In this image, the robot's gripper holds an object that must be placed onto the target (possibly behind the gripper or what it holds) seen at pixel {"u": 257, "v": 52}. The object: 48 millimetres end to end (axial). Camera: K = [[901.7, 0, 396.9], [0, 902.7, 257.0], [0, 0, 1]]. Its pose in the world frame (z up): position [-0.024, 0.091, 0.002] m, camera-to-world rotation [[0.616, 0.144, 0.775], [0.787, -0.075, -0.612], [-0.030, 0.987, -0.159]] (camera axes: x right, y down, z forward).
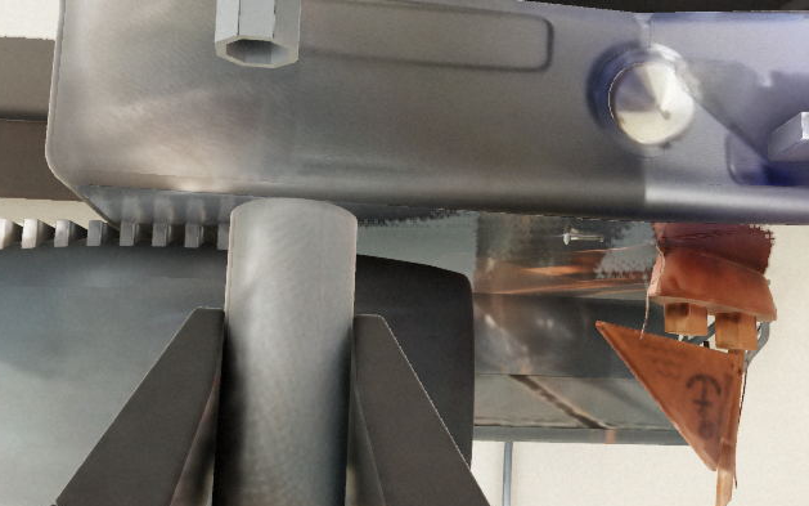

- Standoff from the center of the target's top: 26 mm
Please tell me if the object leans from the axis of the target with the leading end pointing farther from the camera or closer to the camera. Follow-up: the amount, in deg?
Farther, 7.8 deg
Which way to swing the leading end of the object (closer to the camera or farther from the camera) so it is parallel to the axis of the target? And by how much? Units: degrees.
Closer, 7.8 deg
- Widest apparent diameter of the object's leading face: 126 px
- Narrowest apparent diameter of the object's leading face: 41 px
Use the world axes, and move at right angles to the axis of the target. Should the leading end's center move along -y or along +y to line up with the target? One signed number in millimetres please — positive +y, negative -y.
-10
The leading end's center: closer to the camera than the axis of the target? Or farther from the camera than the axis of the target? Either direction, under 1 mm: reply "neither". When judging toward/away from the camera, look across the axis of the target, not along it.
Closer
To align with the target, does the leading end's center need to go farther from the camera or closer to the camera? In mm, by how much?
Farther, 7 mm
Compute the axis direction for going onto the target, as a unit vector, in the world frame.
[0.00, 0.00, -1.00]
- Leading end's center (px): (294, 220)
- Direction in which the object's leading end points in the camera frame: [0.02, -0.96, 0.29]
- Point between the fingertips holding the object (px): (299, 324)
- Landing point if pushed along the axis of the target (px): (303, 36)
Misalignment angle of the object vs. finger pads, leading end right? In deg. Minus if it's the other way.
0.0
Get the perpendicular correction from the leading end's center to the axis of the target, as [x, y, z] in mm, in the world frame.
[0.3, -9.8, 0.0]
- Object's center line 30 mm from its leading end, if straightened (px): (283, 444)
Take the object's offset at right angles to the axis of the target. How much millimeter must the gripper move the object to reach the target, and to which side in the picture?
6 mm to the left
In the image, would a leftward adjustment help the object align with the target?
Yes
